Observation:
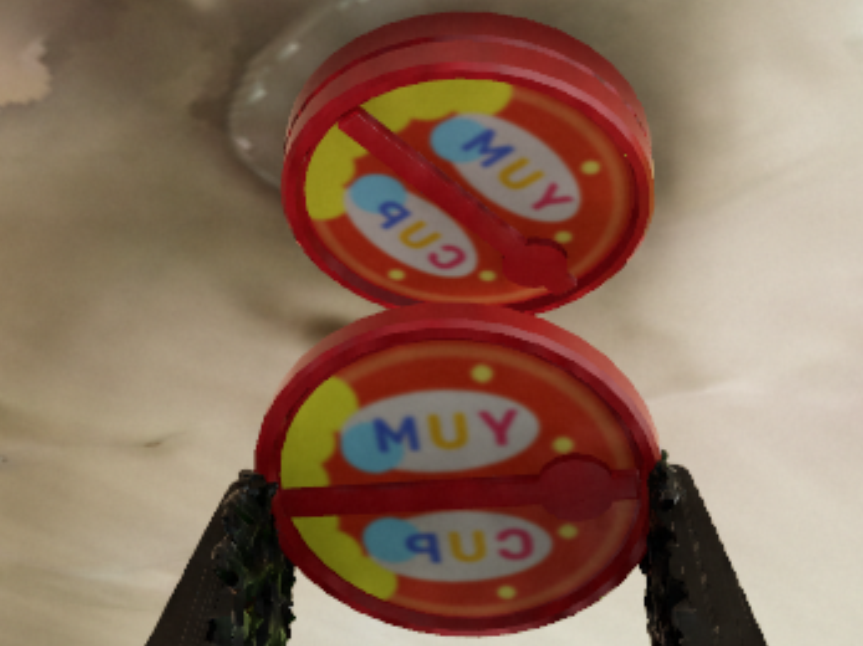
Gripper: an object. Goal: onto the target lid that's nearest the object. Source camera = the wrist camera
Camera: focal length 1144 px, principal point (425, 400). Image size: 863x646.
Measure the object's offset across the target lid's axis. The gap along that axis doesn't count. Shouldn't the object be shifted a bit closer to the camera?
Yes

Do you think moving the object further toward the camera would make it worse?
No

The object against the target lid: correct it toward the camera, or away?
toward the camera

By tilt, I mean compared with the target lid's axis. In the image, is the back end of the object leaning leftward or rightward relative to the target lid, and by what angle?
Leftward, 2.3°

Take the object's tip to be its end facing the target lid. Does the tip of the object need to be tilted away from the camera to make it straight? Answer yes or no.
no

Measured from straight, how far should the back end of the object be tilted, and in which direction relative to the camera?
21.3°, away from the camera
